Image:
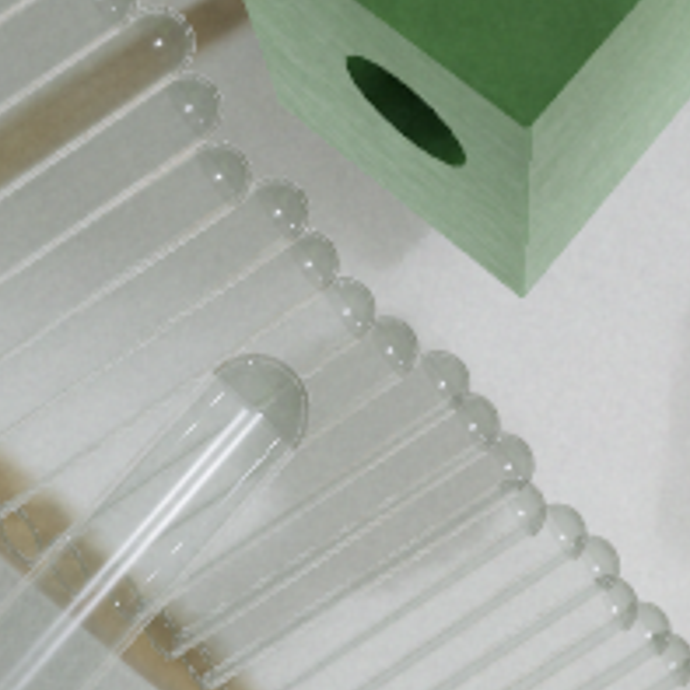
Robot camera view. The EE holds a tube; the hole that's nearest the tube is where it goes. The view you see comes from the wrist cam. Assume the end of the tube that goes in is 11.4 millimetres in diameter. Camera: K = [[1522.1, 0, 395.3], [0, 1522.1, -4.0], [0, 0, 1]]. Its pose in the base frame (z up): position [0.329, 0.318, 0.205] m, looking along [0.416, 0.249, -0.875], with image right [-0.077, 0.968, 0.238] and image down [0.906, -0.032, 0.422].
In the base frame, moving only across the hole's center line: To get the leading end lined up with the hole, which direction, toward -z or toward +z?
-z
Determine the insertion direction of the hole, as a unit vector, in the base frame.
[-0.55, 0.73, -0.40]
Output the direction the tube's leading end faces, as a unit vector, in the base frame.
[-0.55, 0.73, -0.40]
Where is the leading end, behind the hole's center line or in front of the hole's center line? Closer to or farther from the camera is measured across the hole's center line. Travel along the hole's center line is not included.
In front
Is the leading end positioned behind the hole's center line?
No
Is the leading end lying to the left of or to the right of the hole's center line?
Right
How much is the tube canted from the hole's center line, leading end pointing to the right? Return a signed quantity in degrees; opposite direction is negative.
0
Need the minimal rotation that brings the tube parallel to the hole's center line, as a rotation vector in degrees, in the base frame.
[0, 0, 0]
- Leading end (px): (292, 367)
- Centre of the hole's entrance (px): (405, 111)
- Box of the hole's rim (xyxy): [345, 55, 466, 166]
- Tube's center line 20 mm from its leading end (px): (149, 529)
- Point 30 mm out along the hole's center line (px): (213, 322)
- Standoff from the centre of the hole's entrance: 28 mm
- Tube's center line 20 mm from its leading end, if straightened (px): (149, 530)
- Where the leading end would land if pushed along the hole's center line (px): (477, 156)
